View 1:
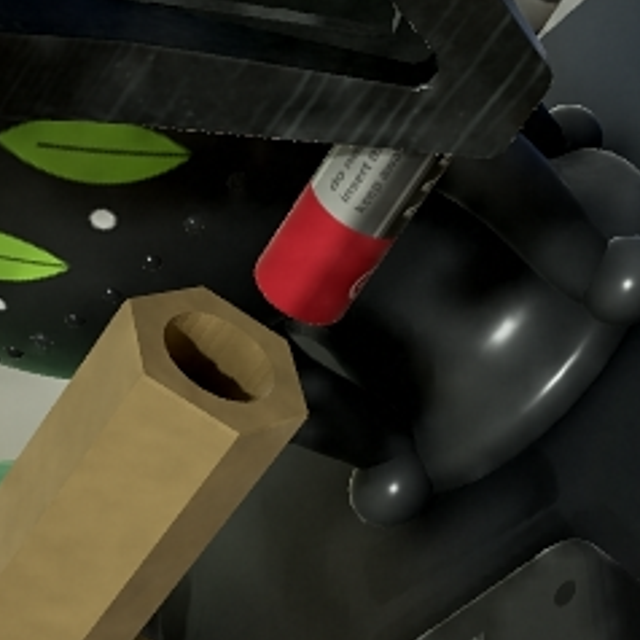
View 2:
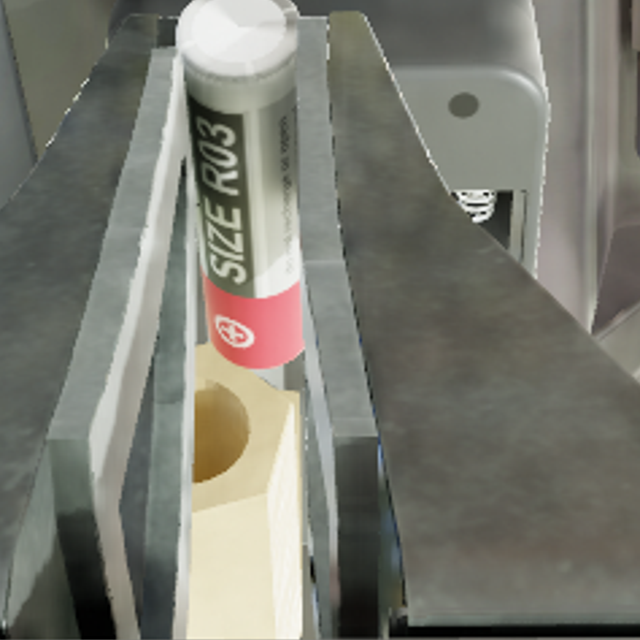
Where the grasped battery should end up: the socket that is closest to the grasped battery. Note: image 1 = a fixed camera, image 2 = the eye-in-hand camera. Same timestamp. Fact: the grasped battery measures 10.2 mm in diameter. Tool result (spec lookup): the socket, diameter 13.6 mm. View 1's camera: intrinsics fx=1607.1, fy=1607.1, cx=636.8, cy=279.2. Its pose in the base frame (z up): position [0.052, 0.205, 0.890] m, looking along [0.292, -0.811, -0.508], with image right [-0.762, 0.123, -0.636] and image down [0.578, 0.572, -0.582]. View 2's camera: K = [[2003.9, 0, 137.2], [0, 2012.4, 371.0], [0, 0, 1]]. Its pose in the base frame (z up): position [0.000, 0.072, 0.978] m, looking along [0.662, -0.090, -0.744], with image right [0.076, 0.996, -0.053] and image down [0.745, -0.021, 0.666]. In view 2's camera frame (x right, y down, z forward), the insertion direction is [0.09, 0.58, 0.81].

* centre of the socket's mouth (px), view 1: (220, 356)
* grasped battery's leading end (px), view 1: (291, 301)
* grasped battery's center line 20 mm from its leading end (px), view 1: (388, 157)
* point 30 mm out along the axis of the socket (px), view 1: (362, 162)
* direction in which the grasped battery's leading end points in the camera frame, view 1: [-0.57, 0.71, 0.41]
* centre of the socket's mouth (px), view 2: (185, 429)
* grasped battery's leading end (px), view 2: (260, 335)
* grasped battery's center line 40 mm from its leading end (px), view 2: (241, 64)
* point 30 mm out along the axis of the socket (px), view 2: (164, 252)
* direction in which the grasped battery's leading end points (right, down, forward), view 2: [0.09, 0.54, 0.84]
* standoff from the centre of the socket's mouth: 16.3 mm
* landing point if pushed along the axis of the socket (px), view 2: (266, 426)
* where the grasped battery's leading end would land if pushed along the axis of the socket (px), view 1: (214, 405)
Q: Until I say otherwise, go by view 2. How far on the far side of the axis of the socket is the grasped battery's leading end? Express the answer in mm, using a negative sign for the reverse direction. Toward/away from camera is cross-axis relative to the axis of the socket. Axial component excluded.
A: -0.6
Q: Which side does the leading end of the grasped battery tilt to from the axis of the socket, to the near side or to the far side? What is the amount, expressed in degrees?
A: far side, 2 deg
